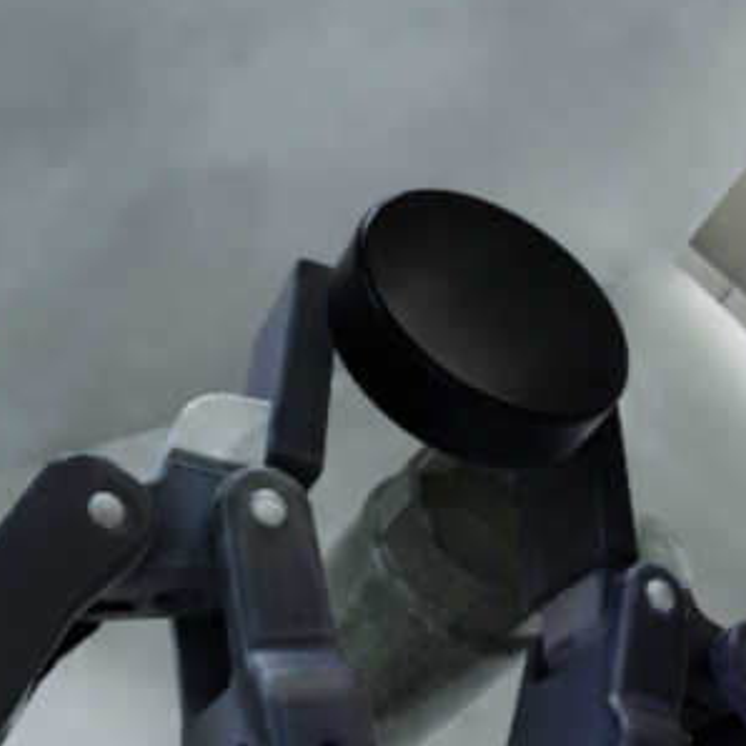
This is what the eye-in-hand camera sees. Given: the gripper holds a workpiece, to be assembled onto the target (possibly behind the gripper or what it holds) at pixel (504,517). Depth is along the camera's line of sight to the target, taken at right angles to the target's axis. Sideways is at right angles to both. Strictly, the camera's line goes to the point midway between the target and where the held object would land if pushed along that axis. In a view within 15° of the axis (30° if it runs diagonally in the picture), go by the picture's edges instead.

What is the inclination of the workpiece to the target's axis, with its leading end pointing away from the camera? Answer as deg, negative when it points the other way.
10

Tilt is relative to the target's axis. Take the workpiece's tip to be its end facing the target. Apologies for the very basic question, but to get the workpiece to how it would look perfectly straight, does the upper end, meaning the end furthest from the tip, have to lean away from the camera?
Yes

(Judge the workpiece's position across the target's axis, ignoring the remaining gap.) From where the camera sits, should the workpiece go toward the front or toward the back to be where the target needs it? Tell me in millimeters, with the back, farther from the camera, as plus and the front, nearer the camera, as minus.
+16.3 mm

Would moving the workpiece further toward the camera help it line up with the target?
No

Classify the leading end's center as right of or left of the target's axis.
left

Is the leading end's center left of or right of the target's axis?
left
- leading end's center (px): (463, 346)
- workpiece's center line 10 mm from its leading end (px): (496, 302)
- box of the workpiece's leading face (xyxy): [323, 238, 590, 472]
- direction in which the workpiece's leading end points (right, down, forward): [-0.46, 0.74, 0.49]
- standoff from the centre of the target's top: 30.7 mm
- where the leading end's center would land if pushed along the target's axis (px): (364, 475)
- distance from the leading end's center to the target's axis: 28.2 mm
